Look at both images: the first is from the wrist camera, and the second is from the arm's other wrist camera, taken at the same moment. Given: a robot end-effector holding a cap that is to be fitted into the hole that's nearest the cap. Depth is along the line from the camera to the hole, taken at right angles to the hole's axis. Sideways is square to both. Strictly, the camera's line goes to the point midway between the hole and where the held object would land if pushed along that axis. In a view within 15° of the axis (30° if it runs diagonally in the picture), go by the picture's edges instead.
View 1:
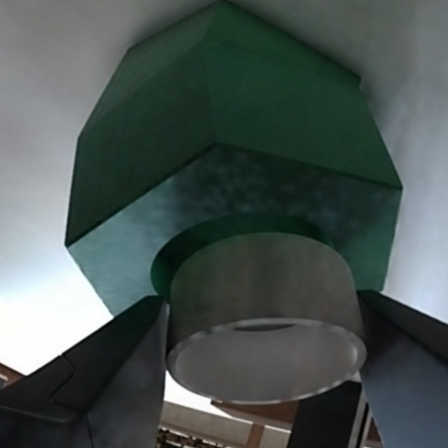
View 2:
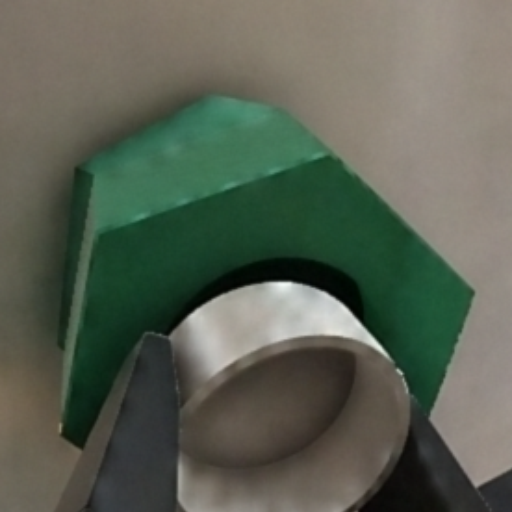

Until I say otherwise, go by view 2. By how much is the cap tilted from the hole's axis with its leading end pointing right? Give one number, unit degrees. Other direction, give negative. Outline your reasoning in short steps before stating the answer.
Leading end at (255, 380)
10 mm back along its center line: (271, 414)
If it were straight, that would be at (266, 412)
The difference has a component of 3.4 px right
At about 6.45 px/mm, that's 3.4 / 6.45 = 0.5 mm
Its back end leans asin(0.5 / 10) = 3° that way, so its leading end points left
Answer: -3
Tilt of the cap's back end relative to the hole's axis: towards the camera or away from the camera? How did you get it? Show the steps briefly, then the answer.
If it were straight, the cap would be seen about 32° from end-on
It's seen about 37° from end-on
Its back end leans 37 - 32 = 5° away from the camera, so its leading end points towards the camera
Answer: away
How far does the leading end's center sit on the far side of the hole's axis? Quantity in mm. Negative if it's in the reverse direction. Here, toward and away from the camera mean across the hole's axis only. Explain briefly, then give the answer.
View 2: leading end at (255, 380), hole at (271, 367)
View 1: leading end at (262, 284), hole at (244, 273)
Let g be the gap along the axis, d the offset away from view 2's camera, and s the offset to the right in view 2
s ≈ -3.3 mm
In view 2 it looks 0.8 mm out along the axis: 0.53 g + 0.85 d + 0.02 s = 0.8
In view 1 it looks 2.8 mm out along the axis: 0.84 g - 0.44 d + 0.31 s = 2.8
Solving: g = 3.8 mm, d = -1.4 mm
Answer: -1.4
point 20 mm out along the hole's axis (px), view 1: (256, 357)
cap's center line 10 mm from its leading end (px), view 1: (264, 326)
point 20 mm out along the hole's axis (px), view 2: (297, 432)
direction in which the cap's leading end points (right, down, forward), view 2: [-0.16, -0.43, 0.89]
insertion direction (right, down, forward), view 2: [-0.08, -0.39, 0.92]
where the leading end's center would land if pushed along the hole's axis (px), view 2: (250, 368)
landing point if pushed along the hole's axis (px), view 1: (259, 269)
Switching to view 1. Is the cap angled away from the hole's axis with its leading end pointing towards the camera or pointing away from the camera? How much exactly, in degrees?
2° away
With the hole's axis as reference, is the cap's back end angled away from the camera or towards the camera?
towards
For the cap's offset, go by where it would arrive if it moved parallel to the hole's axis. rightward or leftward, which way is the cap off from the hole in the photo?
rightward
